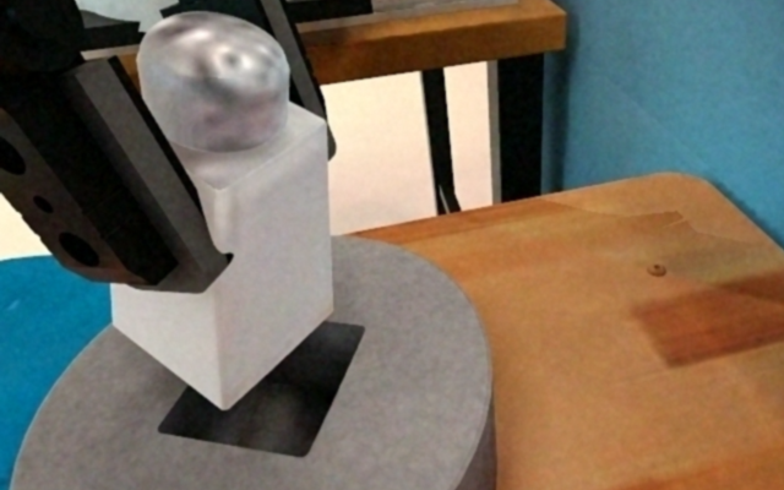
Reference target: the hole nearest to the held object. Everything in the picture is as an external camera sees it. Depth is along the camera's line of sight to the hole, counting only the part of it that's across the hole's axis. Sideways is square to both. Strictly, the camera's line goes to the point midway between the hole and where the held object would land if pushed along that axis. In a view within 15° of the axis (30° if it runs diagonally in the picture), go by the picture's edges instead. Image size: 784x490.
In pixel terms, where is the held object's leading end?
(230, 317)
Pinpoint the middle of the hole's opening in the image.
(269, 374)
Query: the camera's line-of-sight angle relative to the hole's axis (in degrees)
43 deg
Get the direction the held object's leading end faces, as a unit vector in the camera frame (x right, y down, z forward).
[-0.24, 0.73, 0.64]
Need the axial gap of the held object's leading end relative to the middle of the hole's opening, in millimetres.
10.0 mm
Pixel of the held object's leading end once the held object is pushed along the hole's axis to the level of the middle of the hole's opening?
(242, 345)
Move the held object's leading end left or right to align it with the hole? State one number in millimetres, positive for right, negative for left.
+2.7
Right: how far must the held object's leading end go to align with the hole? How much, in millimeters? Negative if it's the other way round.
+2.7
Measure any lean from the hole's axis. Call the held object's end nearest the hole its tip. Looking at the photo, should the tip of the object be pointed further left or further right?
It should be pointed further right.
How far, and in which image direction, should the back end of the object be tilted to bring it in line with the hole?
11° to the left
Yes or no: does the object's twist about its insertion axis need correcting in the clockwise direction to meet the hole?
No
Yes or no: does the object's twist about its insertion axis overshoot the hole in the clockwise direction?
Yes
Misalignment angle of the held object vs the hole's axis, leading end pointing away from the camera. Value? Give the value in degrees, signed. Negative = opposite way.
+14
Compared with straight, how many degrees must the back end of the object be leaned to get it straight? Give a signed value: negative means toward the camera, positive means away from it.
+14°
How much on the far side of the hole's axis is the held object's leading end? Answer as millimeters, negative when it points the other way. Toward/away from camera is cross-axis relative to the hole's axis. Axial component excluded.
+12.8
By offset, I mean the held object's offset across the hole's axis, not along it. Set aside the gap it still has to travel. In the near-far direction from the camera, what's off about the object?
It's too far from the camera.
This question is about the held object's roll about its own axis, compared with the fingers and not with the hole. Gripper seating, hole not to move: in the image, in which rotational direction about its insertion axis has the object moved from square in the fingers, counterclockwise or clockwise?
Clockwise
